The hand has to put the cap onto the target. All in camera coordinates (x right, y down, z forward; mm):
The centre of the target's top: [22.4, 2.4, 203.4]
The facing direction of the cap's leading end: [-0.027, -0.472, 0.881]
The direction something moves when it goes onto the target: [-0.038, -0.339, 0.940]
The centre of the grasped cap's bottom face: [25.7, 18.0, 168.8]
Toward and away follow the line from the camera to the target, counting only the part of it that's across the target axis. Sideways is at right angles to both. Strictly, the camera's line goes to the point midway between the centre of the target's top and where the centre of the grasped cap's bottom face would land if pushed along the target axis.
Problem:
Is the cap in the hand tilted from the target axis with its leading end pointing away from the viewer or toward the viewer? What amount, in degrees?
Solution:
toward, 7.4 degrees
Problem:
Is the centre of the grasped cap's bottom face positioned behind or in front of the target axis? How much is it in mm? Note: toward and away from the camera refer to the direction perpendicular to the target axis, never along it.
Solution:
behind, 3 mm
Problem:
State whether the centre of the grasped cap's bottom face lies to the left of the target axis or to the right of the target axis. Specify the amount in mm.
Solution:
right, 1 mm
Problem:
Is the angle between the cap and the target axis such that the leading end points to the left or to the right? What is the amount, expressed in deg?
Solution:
right, 3.8 degrees
